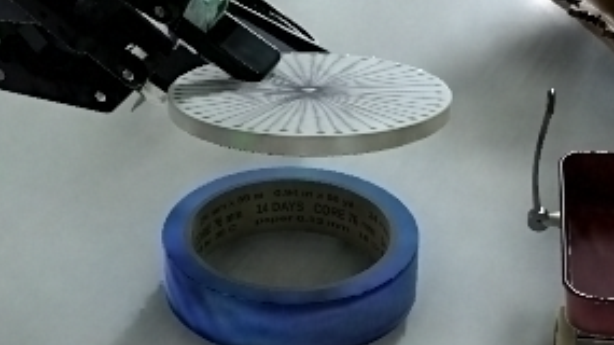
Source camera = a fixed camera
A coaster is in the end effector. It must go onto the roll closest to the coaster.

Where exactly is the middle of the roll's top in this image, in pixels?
[290, 230]

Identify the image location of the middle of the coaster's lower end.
[308, 111]

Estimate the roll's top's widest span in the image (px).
257 px

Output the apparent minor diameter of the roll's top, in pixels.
137 px

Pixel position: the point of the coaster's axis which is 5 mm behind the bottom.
[308, 98]

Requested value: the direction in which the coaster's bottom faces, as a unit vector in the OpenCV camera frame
[0.01, 0.92, 0.40]

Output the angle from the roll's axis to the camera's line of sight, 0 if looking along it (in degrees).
57°

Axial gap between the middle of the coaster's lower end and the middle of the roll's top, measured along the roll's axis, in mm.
45 mm

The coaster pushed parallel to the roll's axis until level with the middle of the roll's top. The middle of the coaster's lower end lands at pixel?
[307, 216]

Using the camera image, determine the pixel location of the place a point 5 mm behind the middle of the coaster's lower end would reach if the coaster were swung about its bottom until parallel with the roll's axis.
[308, 99]

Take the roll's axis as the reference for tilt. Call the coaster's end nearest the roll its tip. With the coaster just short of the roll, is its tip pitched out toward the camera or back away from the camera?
Out toward the camera

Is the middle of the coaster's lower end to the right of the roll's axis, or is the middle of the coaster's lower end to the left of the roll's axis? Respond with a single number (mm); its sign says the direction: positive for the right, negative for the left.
+6

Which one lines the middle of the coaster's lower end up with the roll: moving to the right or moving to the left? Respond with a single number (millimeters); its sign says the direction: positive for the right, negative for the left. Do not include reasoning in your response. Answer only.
-6

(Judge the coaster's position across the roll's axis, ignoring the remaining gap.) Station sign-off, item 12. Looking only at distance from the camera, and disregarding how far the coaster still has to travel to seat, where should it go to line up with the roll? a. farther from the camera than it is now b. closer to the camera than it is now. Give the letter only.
b

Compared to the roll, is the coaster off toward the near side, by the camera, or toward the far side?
Toward the far side, 10 mm.
